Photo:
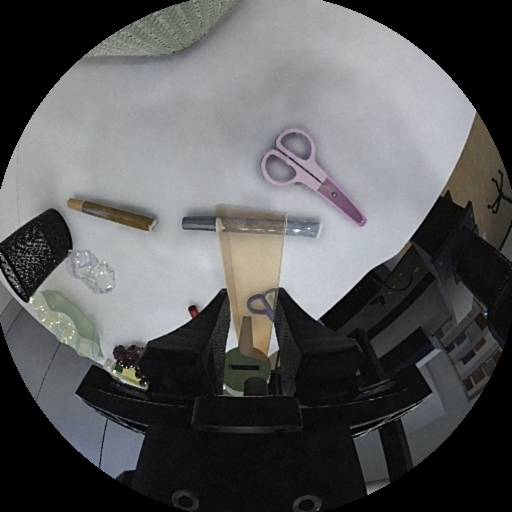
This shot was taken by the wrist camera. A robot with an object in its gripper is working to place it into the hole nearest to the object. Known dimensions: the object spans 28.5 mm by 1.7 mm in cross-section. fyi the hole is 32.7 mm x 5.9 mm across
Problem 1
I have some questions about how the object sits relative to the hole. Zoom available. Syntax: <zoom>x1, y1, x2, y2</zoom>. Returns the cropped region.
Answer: <zoom>190, 270, 310, 390</zoom>
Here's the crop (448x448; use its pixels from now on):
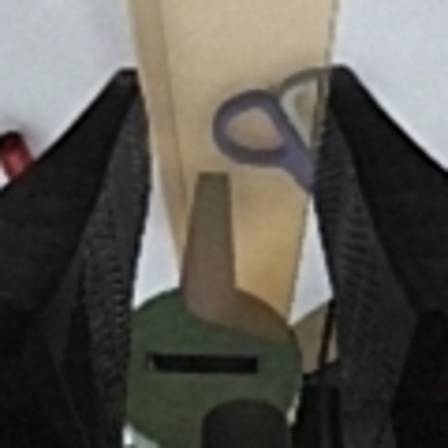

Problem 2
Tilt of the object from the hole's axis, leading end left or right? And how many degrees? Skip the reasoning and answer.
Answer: 1 deg right

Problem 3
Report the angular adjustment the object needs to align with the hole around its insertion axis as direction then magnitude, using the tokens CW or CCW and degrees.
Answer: CCW 18

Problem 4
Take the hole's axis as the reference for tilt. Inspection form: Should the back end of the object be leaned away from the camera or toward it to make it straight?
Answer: The back end should be leaned 7° away from the camera.

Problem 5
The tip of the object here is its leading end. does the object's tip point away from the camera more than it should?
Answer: yes

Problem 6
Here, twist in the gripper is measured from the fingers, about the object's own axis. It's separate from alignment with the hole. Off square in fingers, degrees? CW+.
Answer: +19°

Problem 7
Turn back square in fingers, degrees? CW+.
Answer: -19°

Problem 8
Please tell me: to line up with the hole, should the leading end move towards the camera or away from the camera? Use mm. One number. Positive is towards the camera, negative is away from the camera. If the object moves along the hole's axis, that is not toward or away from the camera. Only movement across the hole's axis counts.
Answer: 3.4

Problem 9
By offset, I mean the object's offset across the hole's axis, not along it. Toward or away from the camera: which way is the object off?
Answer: Away from the camera

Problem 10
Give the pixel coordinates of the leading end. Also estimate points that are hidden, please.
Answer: (236, 326)

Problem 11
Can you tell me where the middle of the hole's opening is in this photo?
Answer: (203, 364)

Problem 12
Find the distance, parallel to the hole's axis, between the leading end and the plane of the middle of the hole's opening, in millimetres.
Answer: Can't tell exactly from this far: roughly 11 to 34 mm. A closer look would settle it.

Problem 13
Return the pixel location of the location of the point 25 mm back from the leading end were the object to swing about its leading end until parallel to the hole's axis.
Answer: (236, 285)

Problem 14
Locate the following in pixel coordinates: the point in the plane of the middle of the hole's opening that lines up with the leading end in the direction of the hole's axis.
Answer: (236, 353)
